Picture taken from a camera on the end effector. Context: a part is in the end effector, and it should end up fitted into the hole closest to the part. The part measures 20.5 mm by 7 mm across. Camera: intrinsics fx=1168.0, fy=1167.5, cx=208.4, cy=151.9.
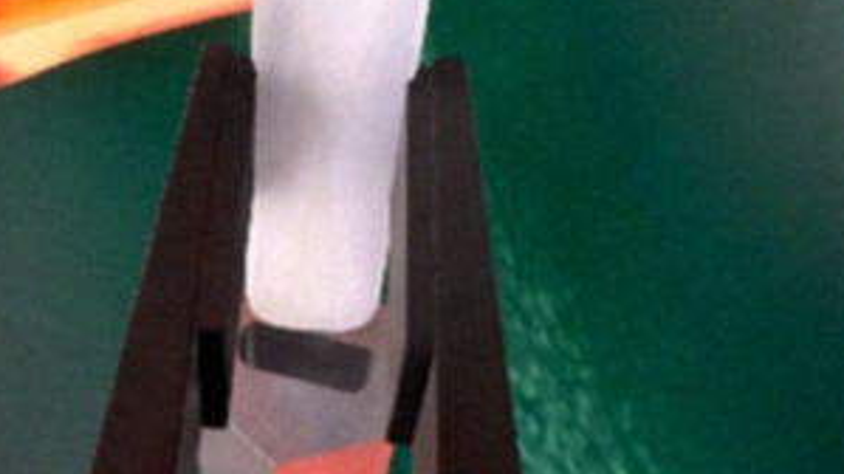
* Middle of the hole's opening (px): (304, 357)
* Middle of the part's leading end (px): (310, 318)
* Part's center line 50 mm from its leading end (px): (331, 89)
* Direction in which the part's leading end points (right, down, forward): [0.01, 0.69, 0.73]
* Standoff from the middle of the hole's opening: 9 mm
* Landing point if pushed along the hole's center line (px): (308, 342)
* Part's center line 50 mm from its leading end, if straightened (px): (321, 126)
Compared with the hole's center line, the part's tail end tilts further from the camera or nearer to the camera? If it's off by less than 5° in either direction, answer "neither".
Further
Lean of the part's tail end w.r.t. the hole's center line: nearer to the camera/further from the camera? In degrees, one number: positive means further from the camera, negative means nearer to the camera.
7
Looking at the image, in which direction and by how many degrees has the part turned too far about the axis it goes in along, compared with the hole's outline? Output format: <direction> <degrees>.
counterclockwise 11
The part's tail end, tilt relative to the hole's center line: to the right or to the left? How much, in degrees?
Right, 1°
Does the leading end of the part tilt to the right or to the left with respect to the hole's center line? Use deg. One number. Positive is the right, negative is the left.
-1
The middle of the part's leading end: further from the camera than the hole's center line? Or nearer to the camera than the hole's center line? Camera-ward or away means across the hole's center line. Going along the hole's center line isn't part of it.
Further
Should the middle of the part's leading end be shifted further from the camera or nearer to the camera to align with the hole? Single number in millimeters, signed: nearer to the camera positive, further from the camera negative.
3
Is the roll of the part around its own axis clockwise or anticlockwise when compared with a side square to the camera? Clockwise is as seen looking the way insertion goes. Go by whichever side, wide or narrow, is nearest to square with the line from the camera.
Anticlockwise
